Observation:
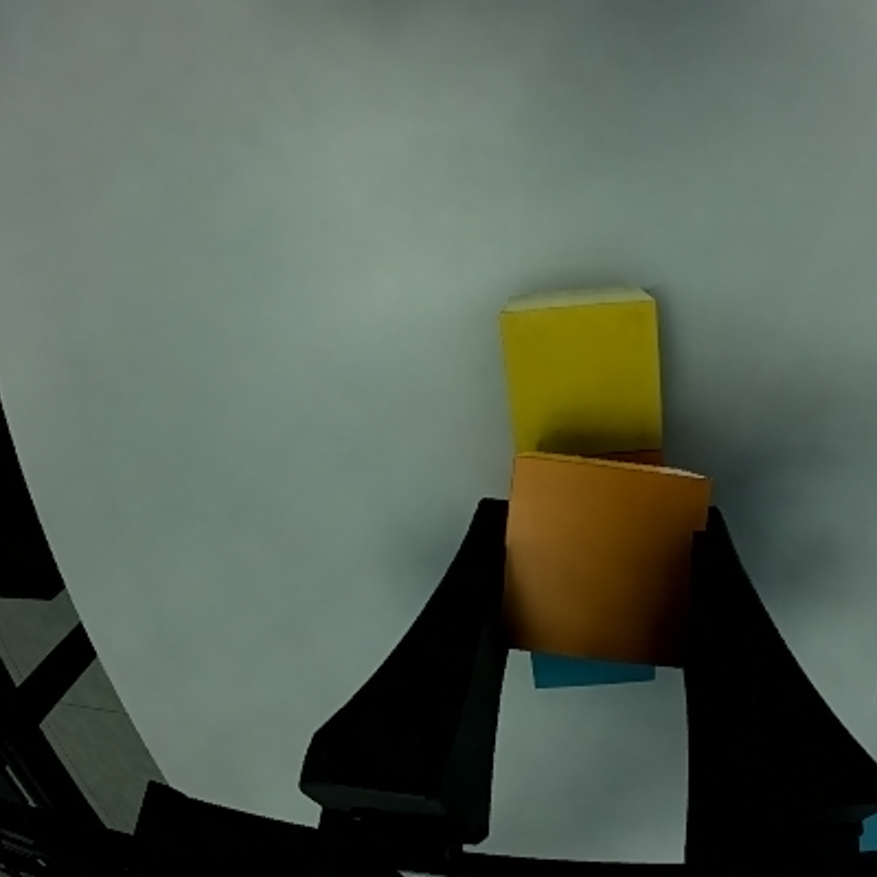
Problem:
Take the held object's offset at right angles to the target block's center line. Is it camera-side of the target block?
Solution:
Yes.
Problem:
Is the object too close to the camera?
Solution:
Yes.
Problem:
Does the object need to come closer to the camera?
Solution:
No.
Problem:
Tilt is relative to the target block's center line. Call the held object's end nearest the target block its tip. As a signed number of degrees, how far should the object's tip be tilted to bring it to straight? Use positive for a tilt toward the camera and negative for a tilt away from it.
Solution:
+19°
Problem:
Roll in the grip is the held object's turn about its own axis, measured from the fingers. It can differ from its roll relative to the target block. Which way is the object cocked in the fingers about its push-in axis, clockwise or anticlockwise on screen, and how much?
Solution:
clockwise, 5°
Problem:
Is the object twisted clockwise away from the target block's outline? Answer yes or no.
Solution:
Yes
